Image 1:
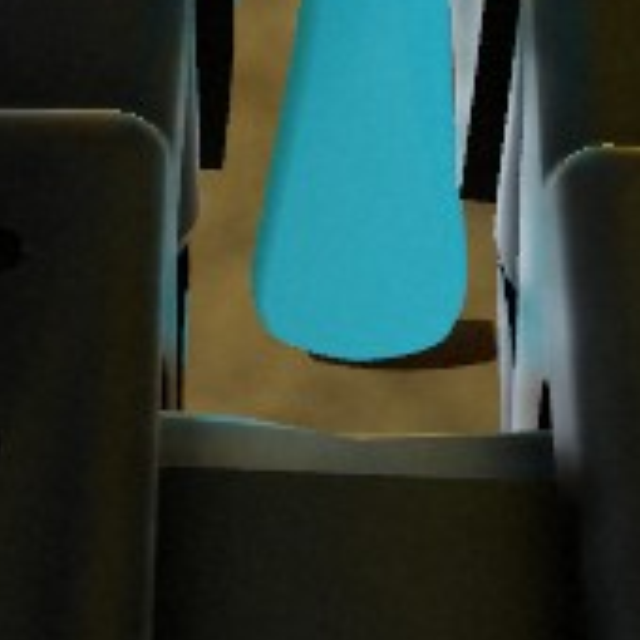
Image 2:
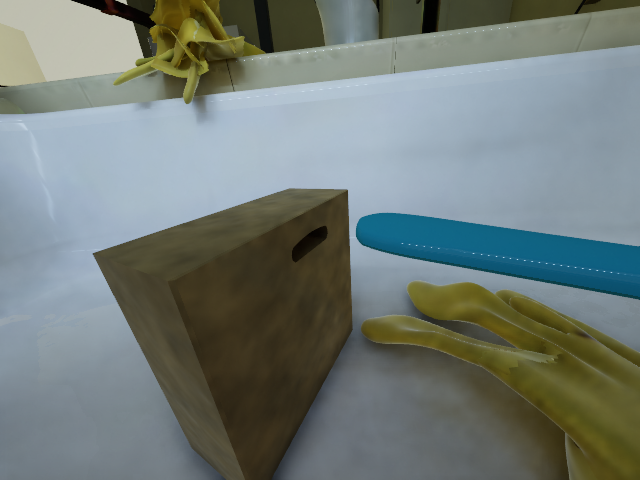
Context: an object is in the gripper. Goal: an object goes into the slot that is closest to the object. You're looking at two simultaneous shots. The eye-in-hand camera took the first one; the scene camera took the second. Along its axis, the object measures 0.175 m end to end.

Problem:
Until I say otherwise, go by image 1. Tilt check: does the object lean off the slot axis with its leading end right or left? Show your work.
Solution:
Leading end at x=353, y=342
50 mm back along its center line: x=364, y=139
If it were straight, that would be at x=290, y=138
The difference has a component of 71.2 px right
At about 10.33 px/mm, that's 71.2 / 10.33 = 6.9 mm
Its back end leans asin(6.9 / 50) = 8° that way, so its leading end points left
So: Left
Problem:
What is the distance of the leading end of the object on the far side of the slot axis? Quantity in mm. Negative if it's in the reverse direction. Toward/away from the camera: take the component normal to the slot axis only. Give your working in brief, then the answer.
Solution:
Image 1: leading end at x=353, y=342, slot at x=402, y=344
Image 2: leading end at x=360, y=223, slot at x=311, y=240
Let g be the gap along the axis, d the offset away from image 1's camera, and s the offset to the right in image 1
s ≈ -5.5 mm
In image 1 it looks 1.6 mm out along the axis: 0.39 g + 0.92 d + 0.02 s = 1.6
In image 2 it looks 15.0 mm out along the axis: 0.86 g + 0.34 d - 0.37 s = 15.0
Solving: g = 17.2 mm, d = -5.4 mm
So: -5.4
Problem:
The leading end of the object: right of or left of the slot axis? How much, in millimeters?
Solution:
5.5 mm left
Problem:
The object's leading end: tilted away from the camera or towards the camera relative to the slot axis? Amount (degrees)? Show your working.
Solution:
Leading end at x=353, y=342
50 mm back along its center line: x=364, y=139
If it were straight, that would be at x=290, y=138
The difference has a component of 18.2 px towards the camera
At about 9.16 px/mm, that's 18.2 / 9.16 = 2.0 mm
Its back end leans asin(2.0 / 50) = 2° that way, so its leading end points away from the camera
So: 2° away
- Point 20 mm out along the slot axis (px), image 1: x=384, y=277
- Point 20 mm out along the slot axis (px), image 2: x=365, y=248
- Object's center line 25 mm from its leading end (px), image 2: x=447, y=236
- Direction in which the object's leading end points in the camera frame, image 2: [-0.79, -0.17, 0.58]
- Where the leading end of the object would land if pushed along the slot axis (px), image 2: x=315, y=219
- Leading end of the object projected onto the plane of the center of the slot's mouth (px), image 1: x=370, y=397
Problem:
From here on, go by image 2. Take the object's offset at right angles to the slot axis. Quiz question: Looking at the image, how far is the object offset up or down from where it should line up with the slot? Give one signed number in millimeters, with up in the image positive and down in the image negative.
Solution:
+7.7 mm
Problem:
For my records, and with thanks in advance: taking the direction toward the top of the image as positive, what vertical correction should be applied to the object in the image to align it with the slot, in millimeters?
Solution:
-7.7 mm
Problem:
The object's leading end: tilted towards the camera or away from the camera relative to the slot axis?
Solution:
Away
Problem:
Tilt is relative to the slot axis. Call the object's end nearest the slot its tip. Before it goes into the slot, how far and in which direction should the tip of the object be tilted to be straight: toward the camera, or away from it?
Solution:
8° toward the camera
